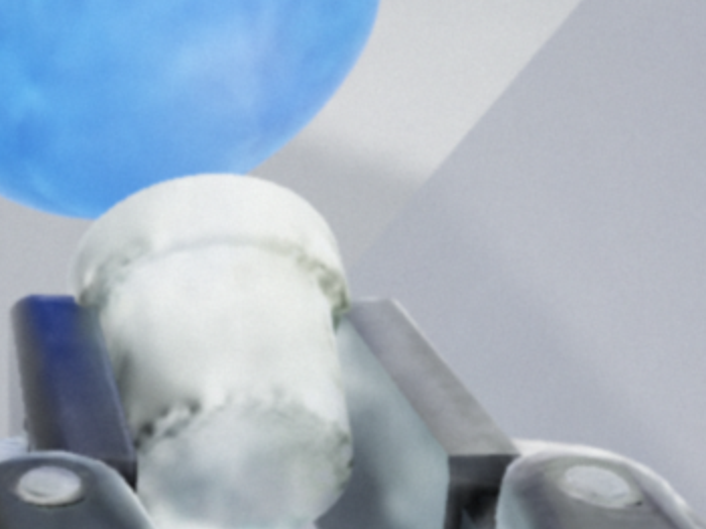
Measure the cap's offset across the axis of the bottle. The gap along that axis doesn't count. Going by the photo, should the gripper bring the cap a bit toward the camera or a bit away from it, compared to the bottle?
A bit away from the camera, 3.3 mm.
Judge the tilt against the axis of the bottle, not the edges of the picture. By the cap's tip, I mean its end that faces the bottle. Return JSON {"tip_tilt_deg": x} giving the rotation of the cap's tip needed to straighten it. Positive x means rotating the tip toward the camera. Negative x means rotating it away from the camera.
{"tip_tilt_deg": 4}
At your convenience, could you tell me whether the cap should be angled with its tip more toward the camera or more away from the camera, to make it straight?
Toward
